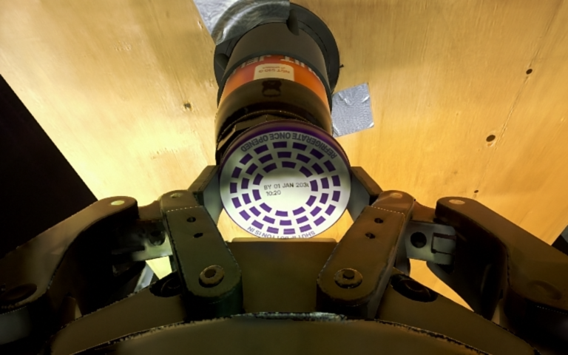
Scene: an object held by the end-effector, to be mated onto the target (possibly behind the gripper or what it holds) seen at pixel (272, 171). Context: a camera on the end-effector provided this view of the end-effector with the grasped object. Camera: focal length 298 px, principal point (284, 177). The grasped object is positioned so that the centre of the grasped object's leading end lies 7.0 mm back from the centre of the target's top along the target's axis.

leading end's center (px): (285, 181)
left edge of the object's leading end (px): (219, 180)
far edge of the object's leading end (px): (284, 232)
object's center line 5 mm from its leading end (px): (285, 187)
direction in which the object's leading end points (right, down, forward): [0.01, -0.51, 0.86]
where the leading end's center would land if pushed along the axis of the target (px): (285, 172)
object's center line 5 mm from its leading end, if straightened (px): (285, 188)
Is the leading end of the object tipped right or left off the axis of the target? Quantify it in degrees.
right, 1°
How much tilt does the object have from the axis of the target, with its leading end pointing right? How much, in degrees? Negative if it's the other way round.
1
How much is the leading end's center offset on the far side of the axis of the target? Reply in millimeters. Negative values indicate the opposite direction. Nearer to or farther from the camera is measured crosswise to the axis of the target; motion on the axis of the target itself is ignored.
1
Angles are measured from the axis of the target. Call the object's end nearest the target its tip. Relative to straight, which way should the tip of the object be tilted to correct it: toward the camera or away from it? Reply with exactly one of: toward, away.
toward
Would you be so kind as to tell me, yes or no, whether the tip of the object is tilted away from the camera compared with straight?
Yes
